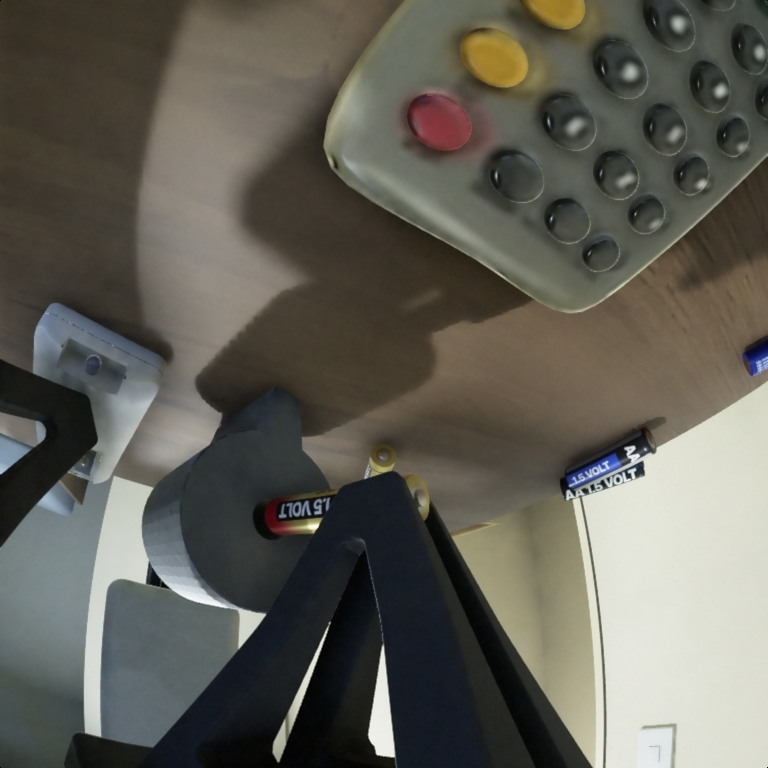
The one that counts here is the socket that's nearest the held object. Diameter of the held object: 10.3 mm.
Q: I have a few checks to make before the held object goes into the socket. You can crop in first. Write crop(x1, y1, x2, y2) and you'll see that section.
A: crop(220, 460, 350, 590)
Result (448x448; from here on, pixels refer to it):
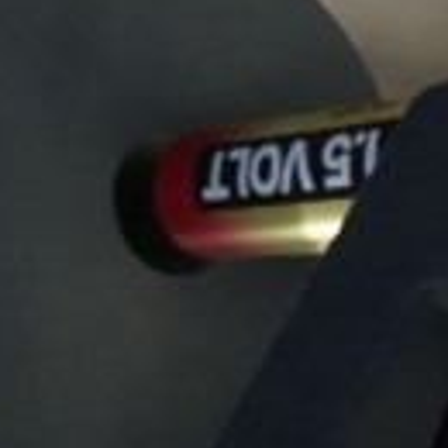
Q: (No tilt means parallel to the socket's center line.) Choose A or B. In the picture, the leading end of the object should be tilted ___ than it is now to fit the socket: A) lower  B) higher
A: A
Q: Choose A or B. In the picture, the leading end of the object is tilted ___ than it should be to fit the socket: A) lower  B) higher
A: B
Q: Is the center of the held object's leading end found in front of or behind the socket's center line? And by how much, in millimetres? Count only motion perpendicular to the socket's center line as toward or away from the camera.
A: Behind, 2 mm
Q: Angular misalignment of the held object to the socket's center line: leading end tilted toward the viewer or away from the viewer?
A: Toward
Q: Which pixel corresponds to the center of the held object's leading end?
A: (200, 194)
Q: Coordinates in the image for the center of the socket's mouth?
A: (175, 205)
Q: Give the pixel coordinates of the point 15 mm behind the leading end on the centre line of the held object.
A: (336, 180)
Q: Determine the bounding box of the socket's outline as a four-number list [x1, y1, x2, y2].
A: [112, 134, 235, 276]
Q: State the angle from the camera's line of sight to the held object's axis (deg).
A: 41°
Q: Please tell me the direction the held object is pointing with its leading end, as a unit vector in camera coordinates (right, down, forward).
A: [-0.83, 0.29, 0.48]
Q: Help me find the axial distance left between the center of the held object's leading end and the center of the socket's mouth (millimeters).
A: 1 mm
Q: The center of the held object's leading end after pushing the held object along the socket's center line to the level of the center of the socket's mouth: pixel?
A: (194, 195)
